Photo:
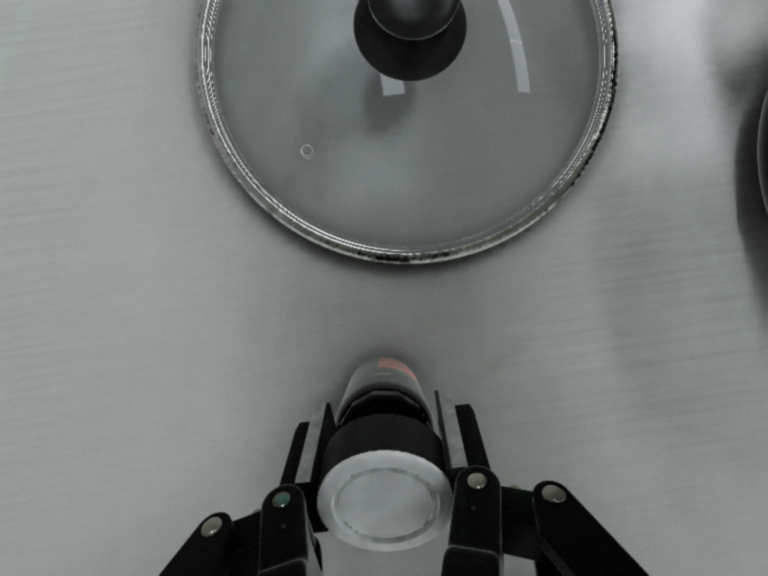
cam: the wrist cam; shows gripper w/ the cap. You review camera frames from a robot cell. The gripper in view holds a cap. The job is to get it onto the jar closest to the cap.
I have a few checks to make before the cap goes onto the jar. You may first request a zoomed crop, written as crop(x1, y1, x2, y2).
crop(270, 340, 500, 570)
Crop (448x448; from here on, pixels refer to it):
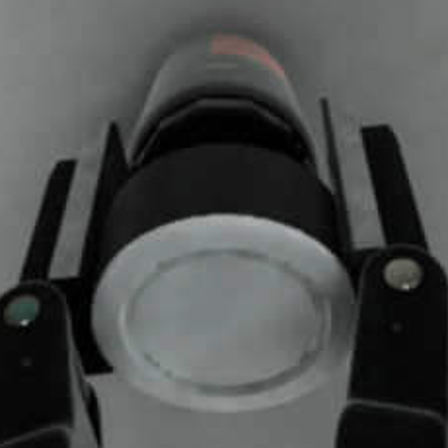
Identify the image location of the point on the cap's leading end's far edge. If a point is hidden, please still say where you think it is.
[228, 322]
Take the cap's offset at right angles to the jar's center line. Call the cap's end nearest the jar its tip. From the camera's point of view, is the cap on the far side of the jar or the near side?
The far side
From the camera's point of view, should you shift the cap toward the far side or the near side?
The near side
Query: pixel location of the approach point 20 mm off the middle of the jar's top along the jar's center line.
[224, 240]
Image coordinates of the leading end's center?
[225, 237]
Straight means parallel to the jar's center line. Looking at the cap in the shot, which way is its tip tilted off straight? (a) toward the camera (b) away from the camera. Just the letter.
a
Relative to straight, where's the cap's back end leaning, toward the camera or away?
It's leaning away from the camera.
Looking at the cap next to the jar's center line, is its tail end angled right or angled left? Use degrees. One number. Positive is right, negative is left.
-1
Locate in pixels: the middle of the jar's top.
[223, 198]
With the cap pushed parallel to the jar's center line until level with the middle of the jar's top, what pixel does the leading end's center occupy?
[224, 207]
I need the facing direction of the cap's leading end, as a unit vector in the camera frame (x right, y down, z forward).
[0.00, -0.40, 0.92]
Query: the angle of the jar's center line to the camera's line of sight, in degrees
19
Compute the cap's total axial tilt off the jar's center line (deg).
25
